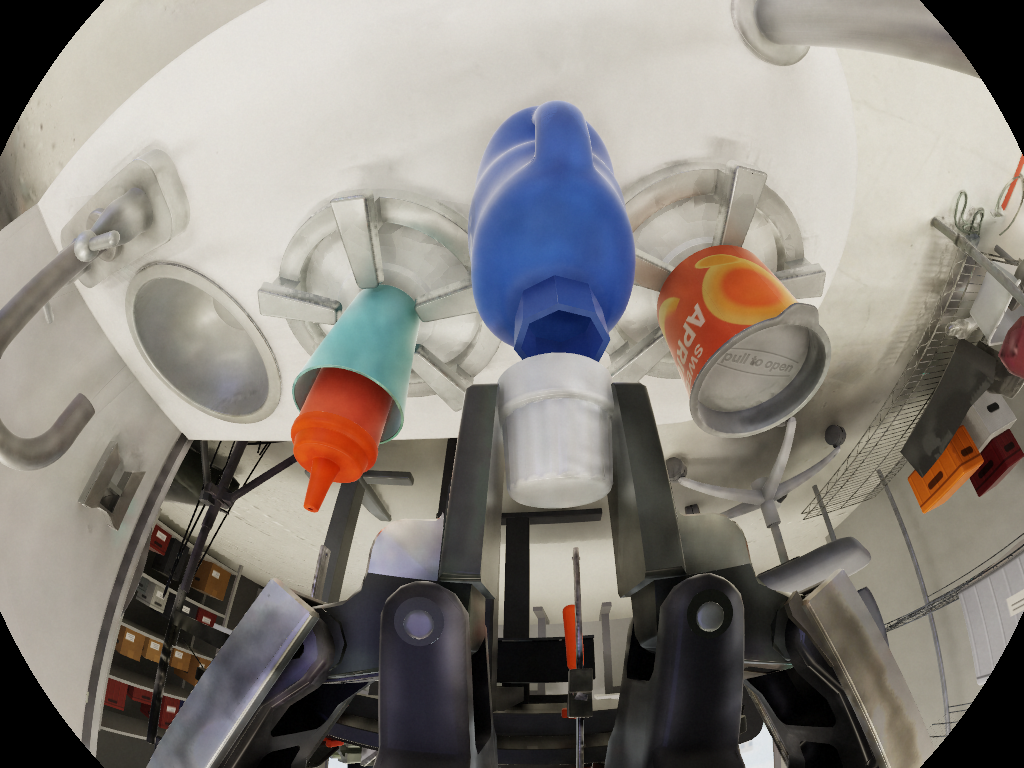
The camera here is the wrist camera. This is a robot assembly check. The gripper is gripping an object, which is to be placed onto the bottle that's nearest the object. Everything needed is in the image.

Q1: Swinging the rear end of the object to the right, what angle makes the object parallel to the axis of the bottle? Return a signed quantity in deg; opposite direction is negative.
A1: +1

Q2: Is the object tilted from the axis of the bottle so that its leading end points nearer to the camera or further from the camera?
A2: nearer

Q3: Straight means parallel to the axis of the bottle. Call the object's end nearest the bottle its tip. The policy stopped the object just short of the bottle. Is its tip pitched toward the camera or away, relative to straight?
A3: Its tip is pitched toward the camera.

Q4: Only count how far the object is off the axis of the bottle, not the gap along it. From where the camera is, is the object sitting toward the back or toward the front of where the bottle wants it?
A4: back

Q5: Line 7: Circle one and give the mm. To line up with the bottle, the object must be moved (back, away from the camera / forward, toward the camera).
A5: Forward, toward the camera, 8.6 mm

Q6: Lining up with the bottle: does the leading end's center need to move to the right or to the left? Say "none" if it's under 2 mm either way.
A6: right

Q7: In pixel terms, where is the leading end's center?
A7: (554, 388)

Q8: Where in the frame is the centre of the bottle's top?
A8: (562, 344)

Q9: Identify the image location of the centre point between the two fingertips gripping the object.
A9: (555, 413)

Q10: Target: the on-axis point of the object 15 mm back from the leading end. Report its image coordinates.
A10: (557, 453)

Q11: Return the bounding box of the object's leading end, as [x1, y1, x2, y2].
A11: [495, 350, 612, 417]

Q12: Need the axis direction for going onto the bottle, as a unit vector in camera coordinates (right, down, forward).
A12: [0.02, -0.71, 0.71]

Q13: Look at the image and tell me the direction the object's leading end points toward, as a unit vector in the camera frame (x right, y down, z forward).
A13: [0.01, -0.82, 0.57]

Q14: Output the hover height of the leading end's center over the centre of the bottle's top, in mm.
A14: 3.6

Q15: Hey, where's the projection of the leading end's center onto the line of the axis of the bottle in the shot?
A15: (563, 356)

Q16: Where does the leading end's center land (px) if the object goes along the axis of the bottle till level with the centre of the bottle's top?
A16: (553, 376)

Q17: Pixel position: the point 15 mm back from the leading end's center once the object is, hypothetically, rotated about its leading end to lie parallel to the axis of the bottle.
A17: (558, 446)

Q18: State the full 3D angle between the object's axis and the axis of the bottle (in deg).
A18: 10
